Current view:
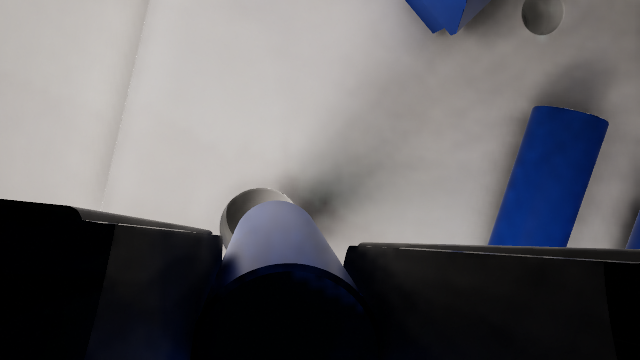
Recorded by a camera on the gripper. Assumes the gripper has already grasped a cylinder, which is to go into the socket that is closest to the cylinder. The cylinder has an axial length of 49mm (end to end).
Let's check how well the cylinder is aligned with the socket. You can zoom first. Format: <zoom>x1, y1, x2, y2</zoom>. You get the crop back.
<zoom>150, 110, 400, 360</zoom>
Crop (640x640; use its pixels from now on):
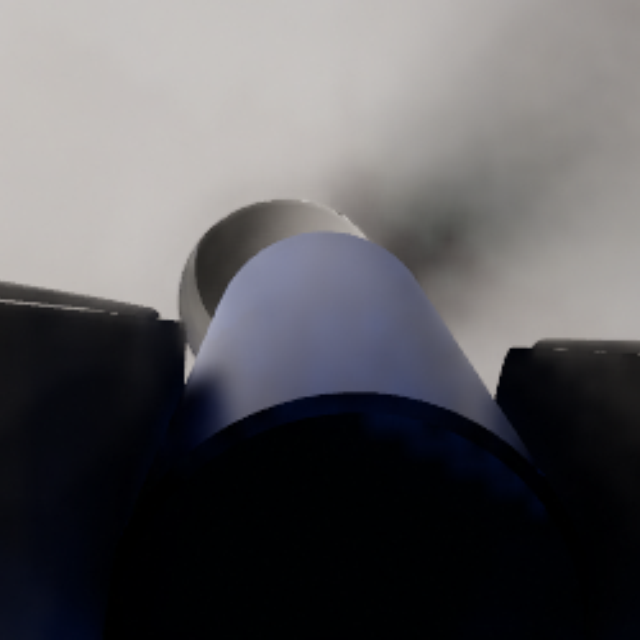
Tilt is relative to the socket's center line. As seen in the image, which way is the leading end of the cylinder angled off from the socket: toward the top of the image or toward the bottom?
bottom
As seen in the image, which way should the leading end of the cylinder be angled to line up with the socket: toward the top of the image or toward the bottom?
top
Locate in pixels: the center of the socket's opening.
[285, 302]
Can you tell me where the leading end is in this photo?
[324, 339]
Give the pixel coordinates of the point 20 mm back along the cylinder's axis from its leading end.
[330, 410]
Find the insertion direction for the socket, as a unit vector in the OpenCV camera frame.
[-0.11, -0.14, 0.98]
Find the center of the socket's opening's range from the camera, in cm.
9.7 cm
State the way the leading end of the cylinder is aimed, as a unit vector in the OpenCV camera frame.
[-0.11, -0.06, 0.99]
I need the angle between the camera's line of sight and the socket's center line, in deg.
14
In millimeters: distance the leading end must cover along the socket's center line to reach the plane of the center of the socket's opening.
Can't tell exactly when looking along the axis: roughly 7 to 18 mm. A side view would settle it.
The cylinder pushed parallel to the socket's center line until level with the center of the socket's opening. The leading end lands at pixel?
[322, 301]
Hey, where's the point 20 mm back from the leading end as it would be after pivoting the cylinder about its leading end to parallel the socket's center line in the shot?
[329, 438]
